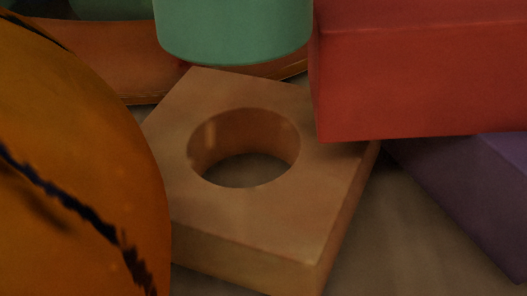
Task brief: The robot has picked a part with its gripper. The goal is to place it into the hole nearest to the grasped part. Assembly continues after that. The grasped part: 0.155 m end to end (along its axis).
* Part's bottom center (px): (235, 33)
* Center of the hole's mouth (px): (244, 144)
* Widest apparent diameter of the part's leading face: 154 px
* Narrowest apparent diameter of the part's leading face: 61 px
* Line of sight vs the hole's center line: 49°
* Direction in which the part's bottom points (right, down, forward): [0.03, 0.82, 0.56]
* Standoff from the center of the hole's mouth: 52.0 mm
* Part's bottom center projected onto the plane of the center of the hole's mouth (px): (250, 185)
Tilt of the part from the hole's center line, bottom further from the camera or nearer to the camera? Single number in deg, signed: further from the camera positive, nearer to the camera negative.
-7
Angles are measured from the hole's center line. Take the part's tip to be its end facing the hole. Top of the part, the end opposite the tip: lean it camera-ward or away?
Camera-ward
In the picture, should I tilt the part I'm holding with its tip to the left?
No
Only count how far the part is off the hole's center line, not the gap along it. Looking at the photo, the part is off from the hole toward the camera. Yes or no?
Yes
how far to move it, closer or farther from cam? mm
farther, 18.9 mm
